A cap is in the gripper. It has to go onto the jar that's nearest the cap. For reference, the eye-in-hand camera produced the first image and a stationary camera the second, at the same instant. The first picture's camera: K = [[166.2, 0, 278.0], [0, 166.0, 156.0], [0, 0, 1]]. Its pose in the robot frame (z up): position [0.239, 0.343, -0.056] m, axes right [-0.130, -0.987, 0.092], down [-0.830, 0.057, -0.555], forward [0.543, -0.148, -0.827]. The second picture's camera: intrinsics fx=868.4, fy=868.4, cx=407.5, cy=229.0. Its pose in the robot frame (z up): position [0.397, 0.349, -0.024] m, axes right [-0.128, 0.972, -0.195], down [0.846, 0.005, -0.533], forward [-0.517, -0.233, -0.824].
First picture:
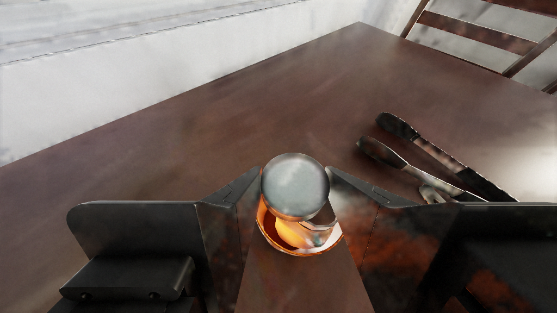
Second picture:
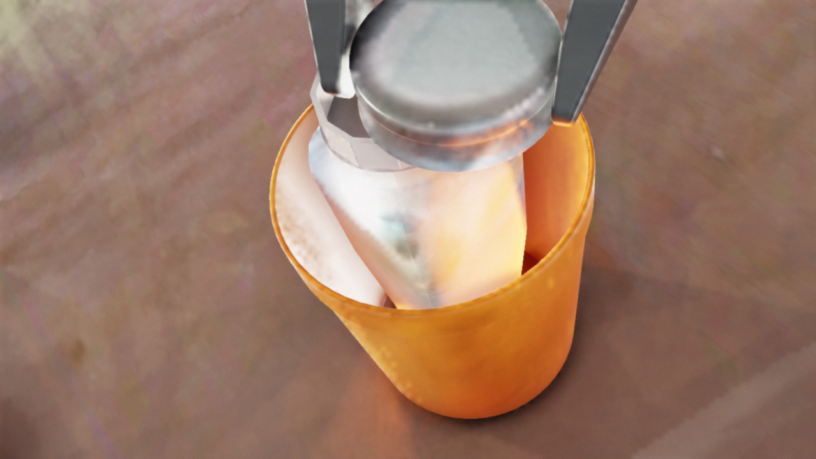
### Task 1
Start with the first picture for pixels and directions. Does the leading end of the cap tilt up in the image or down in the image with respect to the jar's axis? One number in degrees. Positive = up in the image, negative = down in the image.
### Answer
1
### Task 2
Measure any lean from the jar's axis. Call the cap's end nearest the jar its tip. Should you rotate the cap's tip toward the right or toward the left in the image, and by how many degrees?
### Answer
Toward the left, 4°
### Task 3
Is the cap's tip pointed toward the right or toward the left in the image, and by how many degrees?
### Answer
Toward the right, 4°
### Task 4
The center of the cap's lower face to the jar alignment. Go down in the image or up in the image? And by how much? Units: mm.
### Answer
Down, 5.2 mm
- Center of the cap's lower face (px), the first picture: [293, 188]
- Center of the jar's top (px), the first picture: [318, 199]
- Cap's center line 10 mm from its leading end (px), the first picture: [294, 182]
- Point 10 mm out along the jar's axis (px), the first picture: [323, 194]
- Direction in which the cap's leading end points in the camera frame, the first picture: [-0.02, 0.55, 0.84]
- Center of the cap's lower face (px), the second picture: [459, 90]
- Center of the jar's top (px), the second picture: [389, 79]
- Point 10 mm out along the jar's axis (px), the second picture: [379, 47]
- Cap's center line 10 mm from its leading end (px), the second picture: [455, 56]
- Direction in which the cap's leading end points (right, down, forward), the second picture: [0.13, 0.53, 0.84]
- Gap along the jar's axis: 4.2 mm
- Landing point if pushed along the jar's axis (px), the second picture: [462, 103]
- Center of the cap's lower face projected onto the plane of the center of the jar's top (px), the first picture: [292, 191]
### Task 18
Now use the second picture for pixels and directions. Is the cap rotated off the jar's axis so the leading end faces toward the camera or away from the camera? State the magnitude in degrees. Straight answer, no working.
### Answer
Away, 1°
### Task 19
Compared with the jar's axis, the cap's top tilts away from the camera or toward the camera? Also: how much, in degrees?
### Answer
Toward, 1°
